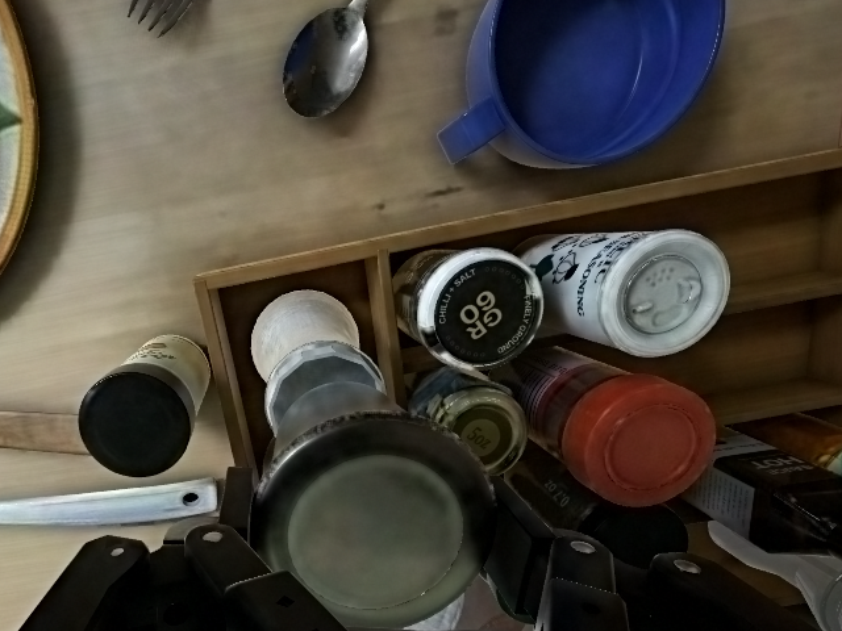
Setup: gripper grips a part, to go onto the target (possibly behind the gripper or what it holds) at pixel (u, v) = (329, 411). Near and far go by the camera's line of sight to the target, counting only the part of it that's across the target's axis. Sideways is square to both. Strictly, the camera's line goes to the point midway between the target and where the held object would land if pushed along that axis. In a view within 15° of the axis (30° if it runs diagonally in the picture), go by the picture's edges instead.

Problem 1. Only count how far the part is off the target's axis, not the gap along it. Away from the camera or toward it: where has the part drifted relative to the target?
Away from it
